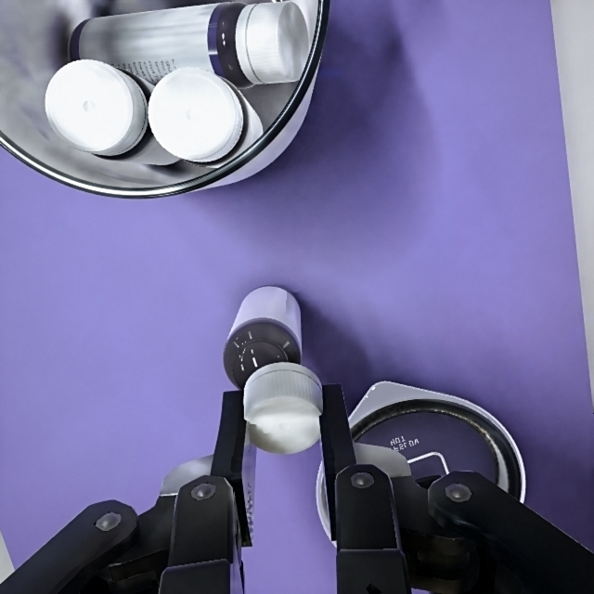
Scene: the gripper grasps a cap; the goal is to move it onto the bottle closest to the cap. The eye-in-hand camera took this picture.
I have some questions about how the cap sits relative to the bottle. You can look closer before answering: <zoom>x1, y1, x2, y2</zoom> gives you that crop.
<zoom>230, 330, 380, 480</zoom>
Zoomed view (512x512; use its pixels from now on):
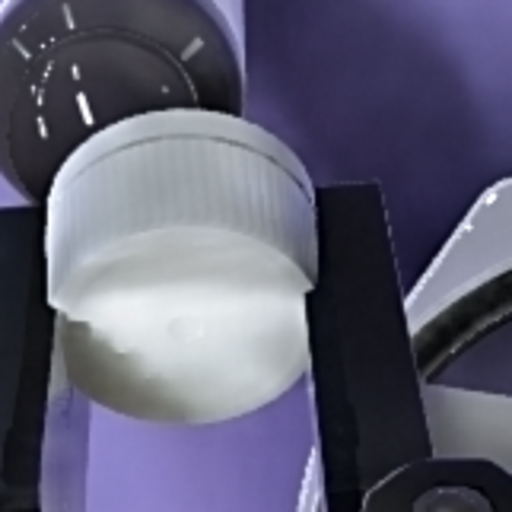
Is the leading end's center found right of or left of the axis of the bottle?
right
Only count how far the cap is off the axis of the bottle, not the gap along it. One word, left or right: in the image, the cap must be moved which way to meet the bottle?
left
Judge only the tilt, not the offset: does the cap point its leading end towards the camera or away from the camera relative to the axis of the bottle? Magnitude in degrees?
towards, 20°
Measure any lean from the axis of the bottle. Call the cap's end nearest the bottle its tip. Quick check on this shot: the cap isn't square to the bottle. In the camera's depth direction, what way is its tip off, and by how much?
Toward the camera, 20°
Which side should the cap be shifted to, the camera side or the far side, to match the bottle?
The camera side, 3 mm.
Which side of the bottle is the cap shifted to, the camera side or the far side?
The far side, 3 mm.
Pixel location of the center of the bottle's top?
[103, 137]
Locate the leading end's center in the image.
[181, 210]
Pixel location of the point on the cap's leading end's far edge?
[166, 307]
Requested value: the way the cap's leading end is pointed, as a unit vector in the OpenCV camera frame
[-0.04, -0.54, 0.84]
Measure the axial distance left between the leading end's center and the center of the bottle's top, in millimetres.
7 mm
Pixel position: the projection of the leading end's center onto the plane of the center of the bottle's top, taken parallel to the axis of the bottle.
[183, 180]
